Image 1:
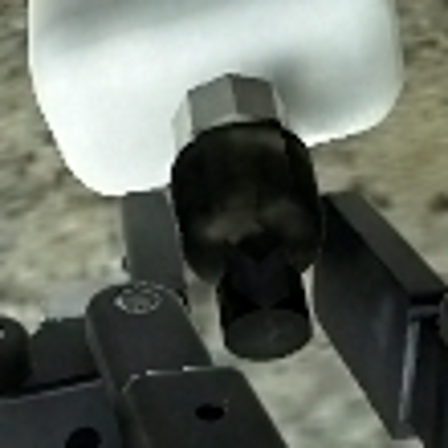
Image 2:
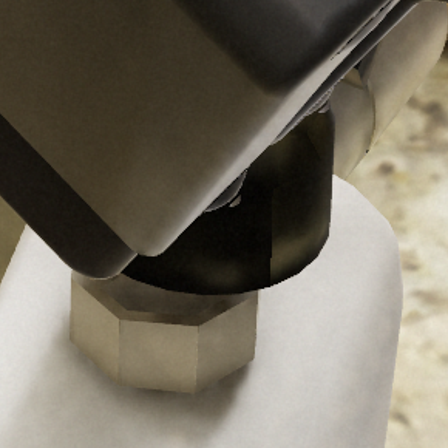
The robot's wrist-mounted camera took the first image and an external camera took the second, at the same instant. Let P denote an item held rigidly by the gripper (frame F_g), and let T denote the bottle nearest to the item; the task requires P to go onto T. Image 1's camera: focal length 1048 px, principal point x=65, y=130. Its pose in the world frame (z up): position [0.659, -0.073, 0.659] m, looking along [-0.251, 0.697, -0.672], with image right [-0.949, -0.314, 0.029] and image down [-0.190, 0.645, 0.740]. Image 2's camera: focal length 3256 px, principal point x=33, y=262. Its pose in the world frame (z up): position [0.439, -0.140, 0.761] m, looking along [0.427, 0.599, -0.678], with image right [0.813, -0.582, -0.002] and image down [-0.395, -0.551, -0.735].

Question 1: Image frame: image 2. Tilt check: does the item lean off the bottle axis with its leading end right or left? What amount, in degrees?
right, 1°
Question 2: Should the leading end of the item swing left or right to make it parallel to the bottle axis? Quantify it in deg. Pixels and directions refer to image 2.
left, 1°
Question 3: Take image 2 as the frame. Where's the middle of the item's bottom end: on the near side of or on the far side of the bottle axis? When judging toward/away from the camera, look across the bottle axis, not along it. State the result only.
near side
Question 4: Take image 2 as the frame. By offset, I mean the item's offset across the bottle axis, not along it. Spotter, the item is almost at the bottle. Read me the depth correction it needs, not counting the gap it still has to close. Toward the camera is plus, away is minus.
-1.2 mm
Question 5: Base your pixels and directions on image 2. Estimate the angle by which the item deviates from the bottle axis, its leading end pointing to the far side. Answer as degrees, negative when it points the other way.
-1
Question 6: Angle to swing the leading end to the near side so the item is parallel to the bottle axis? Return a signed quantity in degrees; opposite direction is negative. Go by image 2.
-1
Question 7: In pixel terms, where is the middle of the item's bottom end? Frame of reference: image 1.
x=240, y=172
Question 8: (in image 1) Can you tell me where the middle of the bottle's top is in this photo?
x=235, y=152
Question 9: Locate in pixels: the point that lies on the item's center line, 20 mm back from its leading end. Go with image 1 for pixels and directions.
x=257, y=276
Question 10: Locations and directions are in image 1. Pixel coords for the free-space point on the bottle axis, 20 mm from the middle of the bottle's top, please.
x=253, y=248
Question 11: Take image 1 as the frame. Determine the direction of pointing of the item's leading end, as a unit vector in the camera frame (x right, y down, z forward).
[-0.02, -0.76, 0.65]
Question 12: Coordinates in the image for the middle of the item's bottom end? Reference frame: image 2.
x=198, y=214
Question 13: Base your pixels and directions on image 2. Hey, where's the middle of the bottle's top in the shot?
x=167, y=258
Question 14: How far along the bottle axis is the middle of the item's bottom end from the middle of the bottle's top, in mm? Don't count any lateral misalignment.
7.0 mm
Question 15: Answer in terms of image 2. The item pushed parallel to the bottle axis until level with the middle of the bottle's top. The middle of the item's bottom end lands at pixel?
x=195, y=268
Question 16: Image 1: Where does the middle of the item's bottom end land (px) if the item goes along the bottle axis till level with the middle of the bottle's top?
x=234, y=140
